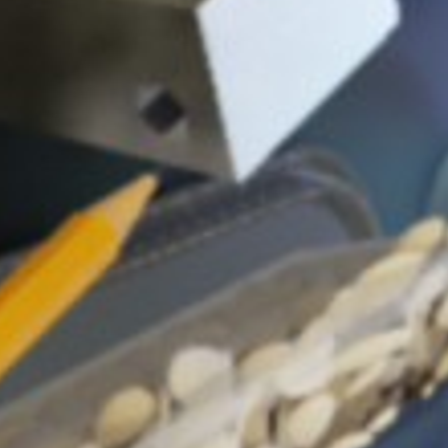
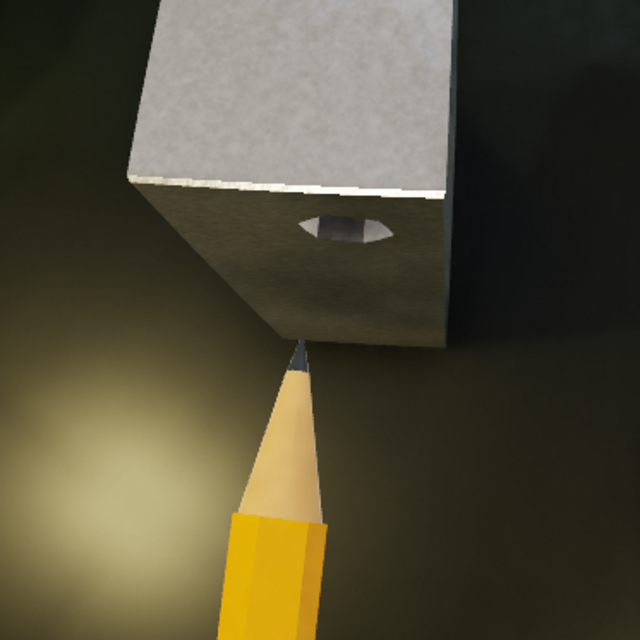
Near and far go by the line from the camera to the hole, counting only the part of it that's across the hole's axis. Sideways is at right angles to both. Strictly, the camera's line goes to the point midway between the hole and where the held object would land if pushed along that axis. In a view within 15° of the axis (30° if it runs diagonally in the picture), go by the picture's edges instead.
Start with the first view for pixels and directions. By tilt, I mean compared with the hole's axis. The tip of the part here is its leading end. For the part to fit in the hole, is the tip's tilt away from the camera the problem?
Yes
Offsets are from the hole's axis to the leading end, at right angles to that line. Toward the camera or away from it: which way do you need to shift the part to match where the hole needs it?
Away
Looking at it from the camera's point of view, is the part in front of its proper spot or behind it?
front
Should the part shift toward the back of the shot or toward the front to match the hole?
Toward the back
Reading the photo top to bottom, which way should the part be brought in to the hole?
Toward the top
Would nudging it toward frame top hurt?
No
